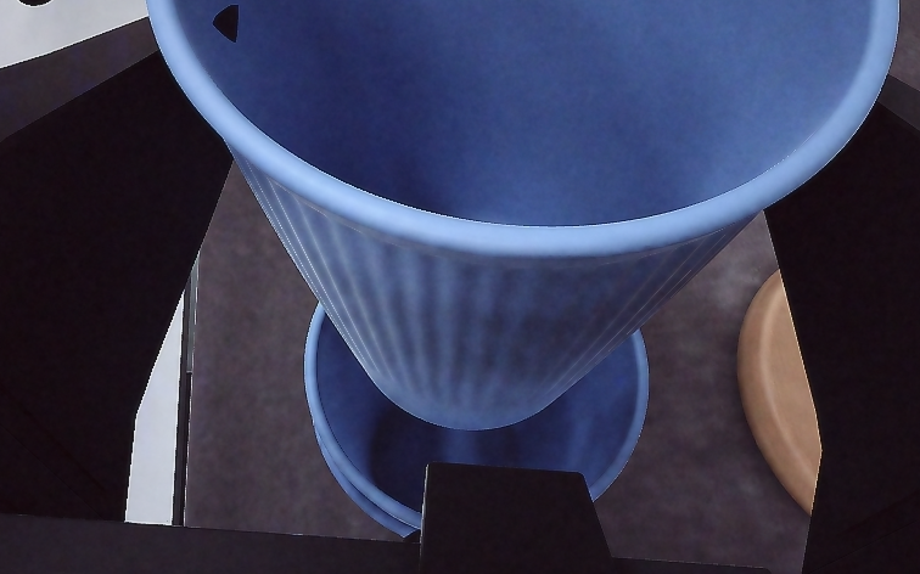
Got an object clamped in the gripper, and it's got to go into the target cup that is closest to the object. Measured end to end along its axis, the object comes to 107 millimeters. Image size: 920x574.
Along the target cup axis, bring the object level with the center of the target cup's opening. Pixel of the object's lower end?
[468, 323]
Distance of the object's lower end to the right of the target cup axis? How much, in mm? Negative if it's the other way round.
-5
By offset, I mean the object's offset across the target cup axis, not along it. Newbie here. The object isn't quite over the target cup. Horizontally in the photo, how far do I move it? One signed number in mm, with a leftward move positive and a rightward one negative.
-5 mm
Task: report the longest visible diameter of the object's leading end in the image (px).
235
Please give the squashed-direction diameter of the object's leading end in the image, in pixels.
214
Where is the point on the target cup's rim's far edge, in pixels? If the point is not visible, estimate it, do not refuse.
[522, 225]
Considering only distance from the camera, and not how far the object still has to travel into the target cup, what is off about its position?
It is too far from the camera
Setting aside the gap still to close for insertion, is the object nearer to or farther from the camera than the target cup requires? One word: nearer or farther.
farther
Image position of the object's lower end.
[470, 316]
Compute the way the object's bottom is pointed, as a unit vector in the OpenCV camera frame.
[-0.04, 0.45, 0.89]
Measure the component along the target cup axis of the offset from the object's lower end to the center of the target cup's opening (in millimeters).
4
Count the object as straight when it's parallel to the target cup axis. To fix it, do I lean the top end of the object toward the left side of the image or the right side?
Right side
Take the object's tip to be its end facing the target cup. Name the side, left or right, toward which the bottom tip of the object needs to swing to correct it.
left
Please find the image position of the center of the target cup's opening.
[480, 357]
